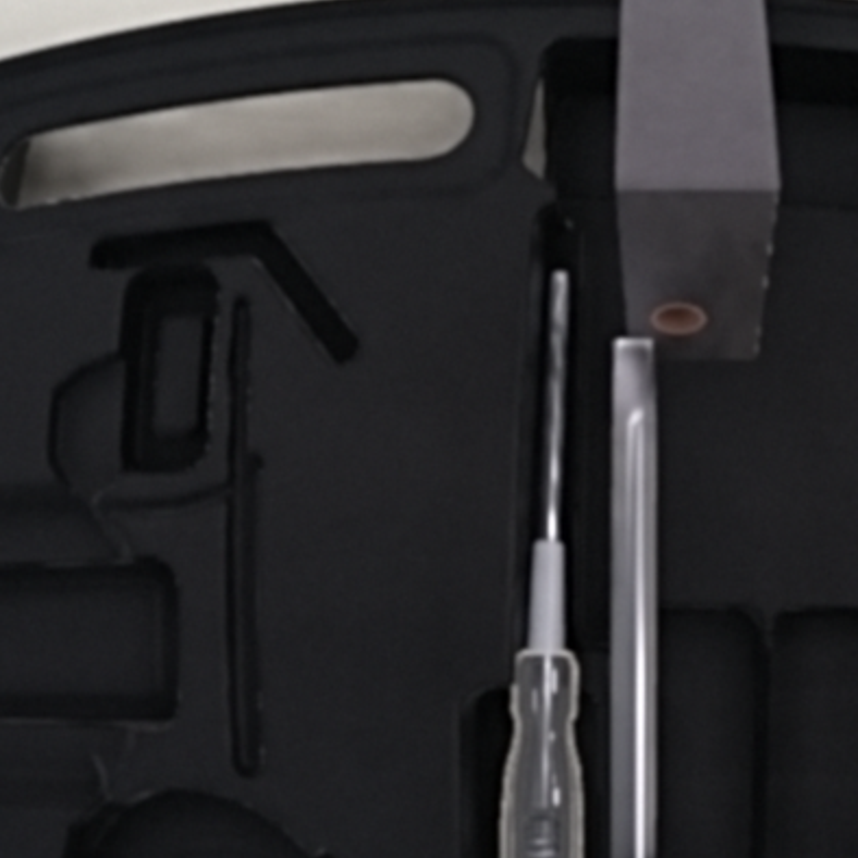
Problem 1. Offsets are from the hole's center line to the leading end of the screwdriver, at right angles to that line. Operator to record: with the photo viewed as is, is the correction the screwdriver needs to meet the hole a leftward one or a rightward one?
Rightward
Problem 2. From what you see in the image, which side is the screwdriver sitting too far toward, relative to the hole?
The left
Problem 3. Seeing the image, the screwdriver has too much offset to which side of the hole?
The left
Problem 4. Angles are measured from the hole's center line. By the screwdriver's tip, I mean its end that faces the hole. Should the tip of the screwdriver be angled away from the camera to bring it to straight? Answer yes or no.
yes
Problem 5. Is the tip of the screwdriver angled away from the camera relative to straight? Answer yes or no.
no
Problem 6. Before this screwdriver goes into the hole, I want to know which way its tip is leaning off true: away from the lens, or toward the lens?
Toward the lens
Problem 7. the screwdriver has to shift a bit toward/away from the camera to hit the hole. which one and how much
toward, 5 mm
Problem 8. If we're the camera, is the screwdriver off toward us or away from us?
away from us
